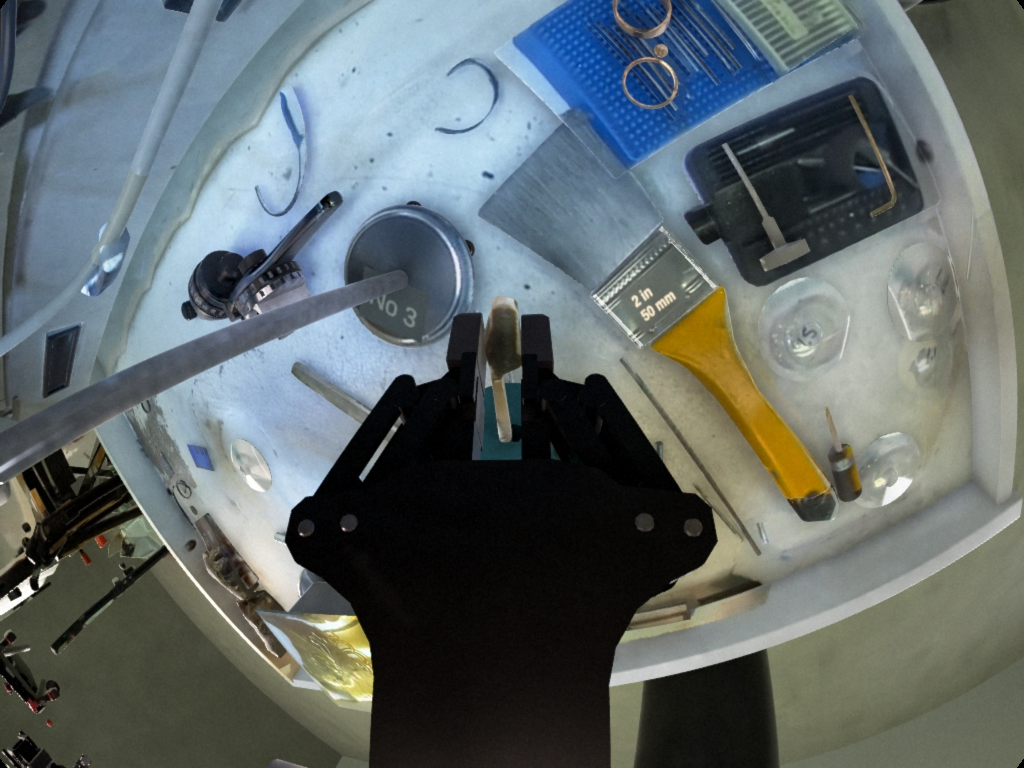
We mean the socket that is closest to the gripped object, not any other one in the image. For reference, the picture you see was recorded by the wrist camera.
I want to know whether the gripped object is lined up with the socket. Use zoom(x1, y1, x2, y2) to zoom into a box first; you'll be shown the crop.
zoom(460, 360, 560, 460)
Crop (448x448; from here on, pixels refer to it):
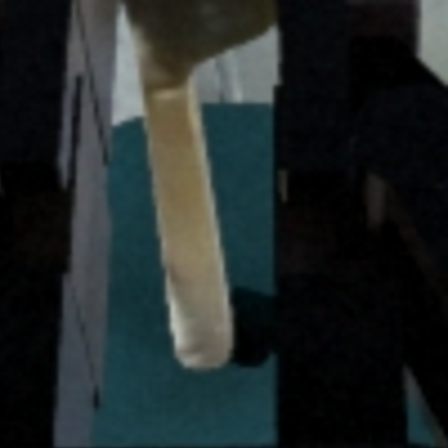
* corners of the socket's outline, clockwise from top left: [213, 279], [289, 299], [263, 372], [186, 351]
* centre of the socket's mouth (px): [238, 325]
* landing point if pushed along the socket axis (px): [205, 349]

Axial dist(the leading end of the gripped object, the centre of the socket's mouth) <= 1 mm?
yes

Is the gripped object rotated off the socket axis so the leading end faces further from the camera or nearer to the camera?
nearer

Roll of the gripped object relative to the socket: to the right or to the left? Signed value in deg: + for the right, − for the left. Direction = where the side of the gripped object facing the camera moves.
+18
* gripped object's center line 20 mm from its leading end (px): [185, 204]
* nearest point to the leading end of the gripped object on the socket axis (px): [238, 323]

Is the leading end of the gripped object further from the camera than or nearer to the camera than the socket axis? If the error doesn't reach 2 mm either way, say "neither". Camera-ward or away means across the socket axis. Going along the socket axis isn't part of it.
nearer
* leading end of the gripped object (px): [205, 346]

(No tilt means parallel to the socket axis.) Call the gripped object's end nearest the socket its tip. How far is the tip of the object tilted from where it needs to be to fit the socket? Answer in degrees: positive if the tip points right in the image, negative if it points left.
+4°

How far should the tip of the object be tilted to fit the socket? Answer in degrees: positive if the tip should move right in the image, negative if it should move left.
-4°
